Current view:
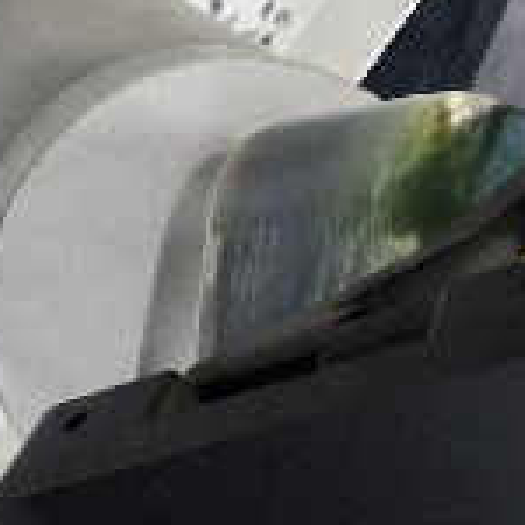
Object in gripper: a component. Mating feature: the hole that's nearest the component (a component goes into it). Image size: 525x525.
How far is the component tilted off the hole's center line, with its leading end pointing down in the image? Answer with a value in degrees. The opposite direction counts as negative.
10
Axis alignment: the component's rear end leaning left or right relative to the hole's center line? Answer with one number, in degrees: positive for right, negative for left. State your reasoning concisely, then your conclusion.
Leading end at [280, 292]
10 mm back along its center line: [309, 292]
If it were straight, that would be at [294, 303]
The difference has a component of 16.2 px right
At about 5.16 px/mm, that's 16.2 / 5.16 = 3.1 mm
Its rear end leans asin(3.1 / 10) = 18° that way, so its leading end points left
Answer: 18
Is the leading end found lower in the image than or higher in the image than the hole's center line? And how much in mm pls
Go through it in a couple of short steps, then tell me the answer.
Leading end at [280, 292], hole at [248, 308]
Gap along the axis ≈ 16.1 mm
Pushed straight in, it lands at [258, 275]
Its miss has a component of 32.1 px up in the image
Scale that way ≈ 4.71 px/mm
Offset = 32.1 / 4.71 = 6.8 mm
Answer: Higher, 6.8 mm
